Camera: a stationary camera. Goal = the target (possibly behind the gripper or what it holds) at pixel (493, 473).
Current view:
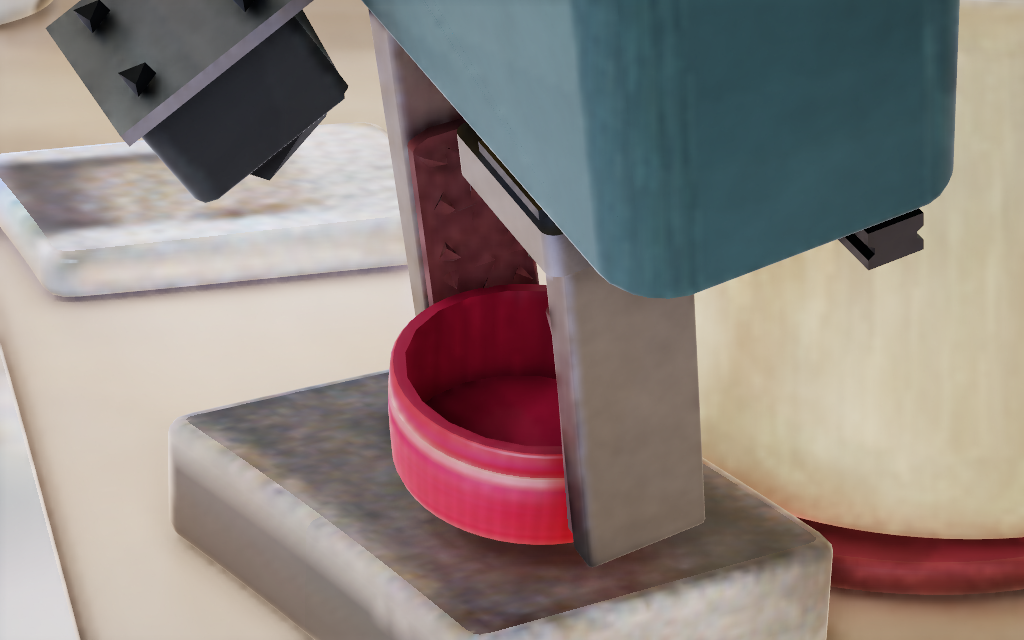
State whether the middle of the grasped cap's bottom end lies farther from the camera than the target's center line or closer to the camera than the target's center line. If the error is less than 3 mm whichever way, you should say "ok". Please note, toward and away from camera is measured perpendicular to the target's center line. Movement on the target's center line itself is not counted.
Closer
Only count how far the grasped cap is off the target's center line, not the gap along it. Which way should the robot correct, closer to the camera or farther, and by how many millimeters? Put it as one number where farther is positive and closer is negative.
+11.9 mm
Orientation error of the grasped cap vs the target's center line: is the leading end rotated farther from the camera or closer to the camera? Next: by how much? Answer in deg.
14° farther
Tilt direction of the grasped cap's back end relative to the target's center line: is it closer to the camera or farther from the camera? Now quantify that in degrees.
14° closer
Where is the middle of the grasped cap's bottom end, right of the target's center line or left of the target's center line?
Right
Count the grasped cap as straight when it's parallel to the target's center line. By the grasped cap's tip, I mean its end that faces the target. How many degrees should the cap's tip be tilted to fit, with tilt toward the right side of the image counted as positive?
2°
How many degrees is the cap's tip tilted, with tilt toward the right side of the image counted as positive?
-2°
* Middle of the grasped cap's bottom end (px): (529,463)
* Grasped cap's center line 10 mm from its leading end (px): (534,407)
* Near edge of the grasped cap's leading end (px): (525,550)
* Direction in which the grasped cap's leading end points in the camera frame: [-0.07, 0.82, 0.57]
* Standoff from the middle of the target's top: 7.0 mm
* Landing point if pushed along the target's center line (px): (527,508)
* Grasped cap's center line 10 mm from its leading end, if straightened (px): (531,398)
